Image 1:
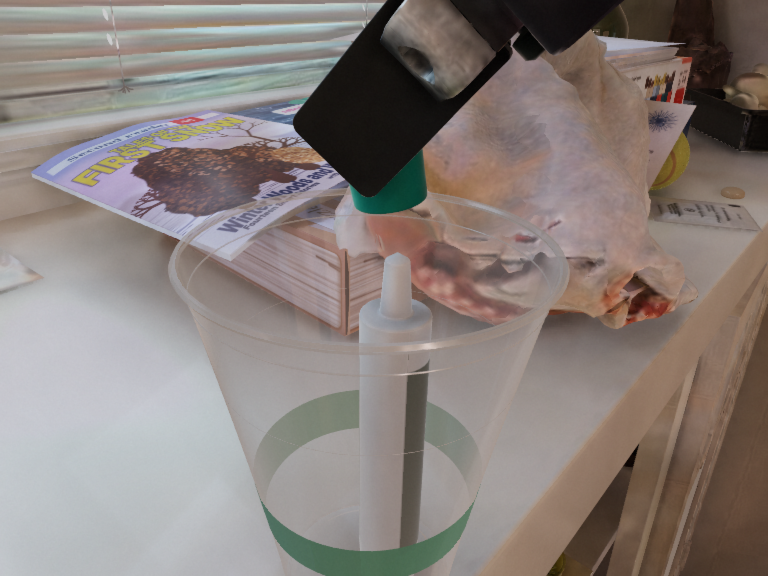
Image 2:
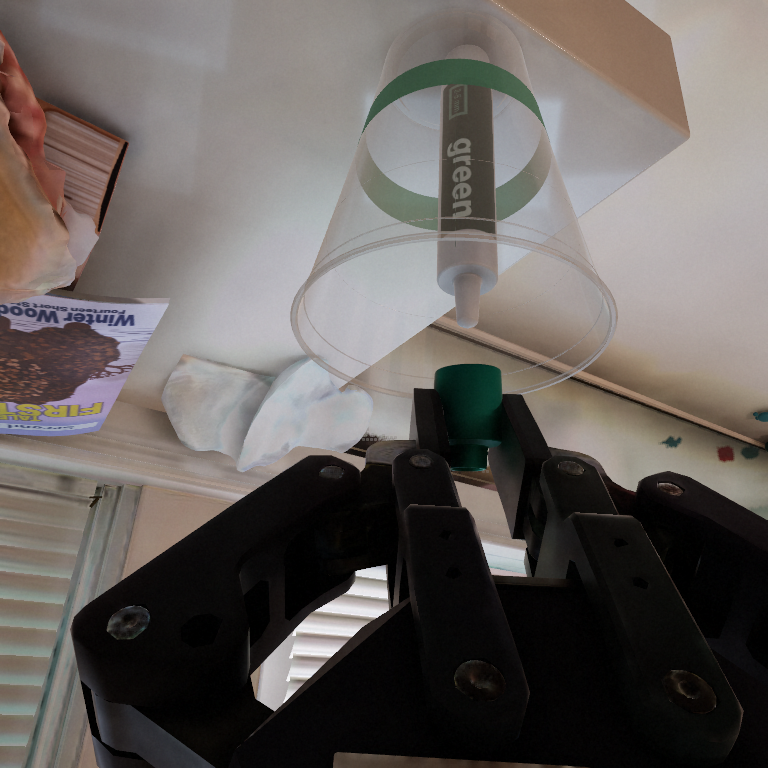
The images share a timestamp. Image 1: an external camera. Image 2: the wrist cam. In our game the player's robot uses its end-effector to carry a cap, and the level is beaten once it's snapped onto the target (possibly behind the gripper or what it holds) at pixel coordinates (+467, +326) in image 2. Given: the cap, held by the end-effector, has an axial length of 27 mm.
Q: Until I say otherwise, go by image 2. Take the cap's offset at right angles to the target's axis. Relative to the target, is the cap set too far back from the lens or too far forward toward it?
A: Too far back from the lens, 1.9 mm.
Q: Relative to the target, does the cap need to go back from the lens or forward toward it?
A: Forward toward the lens, 1.9 mm.
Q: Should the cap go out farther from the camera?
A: No
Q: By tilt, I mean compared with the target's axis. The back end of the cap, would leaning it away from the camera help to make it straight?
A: No
